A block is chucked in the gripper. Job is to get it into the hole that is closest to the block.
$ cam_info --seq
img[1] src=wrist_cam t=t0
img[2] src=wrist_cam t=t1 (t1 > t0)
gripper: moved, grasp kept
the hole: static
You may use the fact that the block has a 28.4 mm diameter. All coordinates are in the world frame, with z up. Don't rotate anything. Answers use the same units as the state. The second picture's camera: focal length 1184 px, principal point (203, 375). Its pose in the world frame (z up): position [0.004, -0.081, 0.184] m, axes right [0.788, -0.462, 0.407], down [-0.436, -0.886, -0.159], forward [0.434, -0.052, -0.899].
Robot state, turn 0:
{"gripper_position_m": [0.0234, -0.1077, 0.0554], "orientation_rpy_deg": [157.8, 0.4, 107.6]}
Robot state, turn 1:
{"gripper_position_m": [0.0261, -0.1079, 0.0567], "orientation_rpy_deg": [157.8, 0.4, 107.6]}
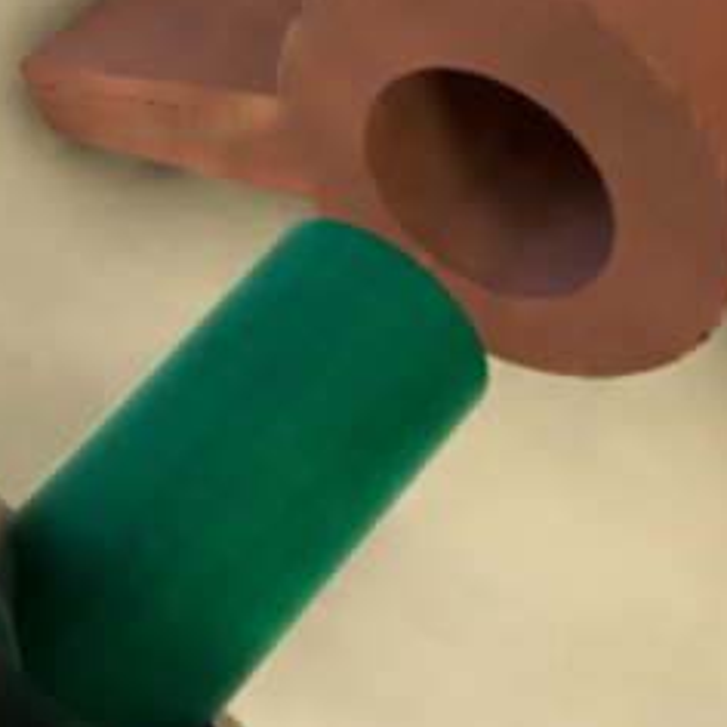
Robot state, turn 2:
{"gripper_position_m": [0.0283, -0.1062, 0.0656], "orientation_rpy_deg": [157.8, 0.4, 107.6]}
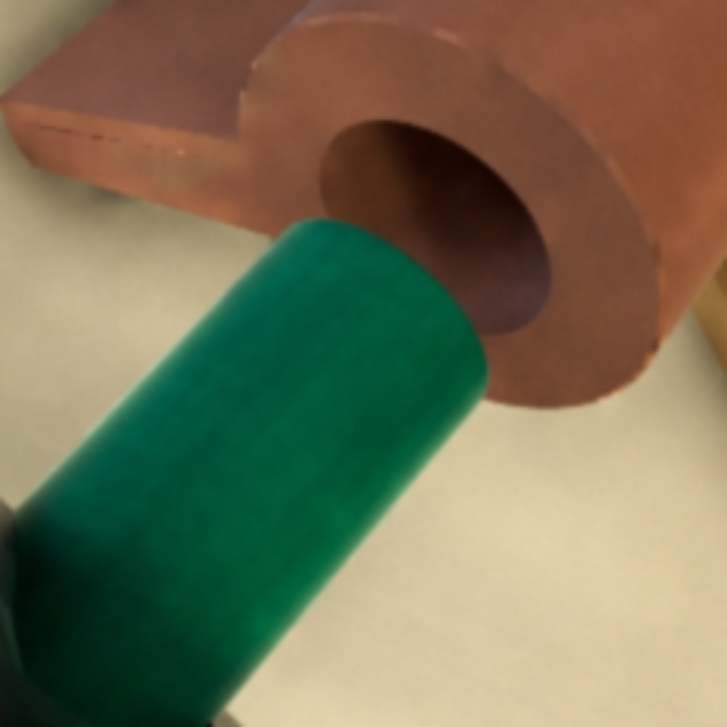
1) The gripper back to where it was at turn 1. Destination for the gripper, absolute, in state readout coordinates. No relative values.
[0.0261, -0.1079, 0.0567]
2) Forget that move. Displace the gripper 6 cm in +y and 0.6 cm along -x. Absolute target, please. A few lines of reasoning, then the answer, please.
Now at [0.0283, -0.1062, 0.0656]
Move by [-0.0060, 0.0600, 0.0000]
x: 0.0283 - 0.0060 = 0.0223
y: -0.1062 + 0.0600 = -0.0462
z: 0.0656 + 0.0000 = 0.0656
So: [0.0223, -0.0462, 0.0656]
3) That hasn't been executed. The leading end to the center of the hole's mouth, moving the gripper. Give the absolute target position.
[0.0423, -0.1009, 0.0613]
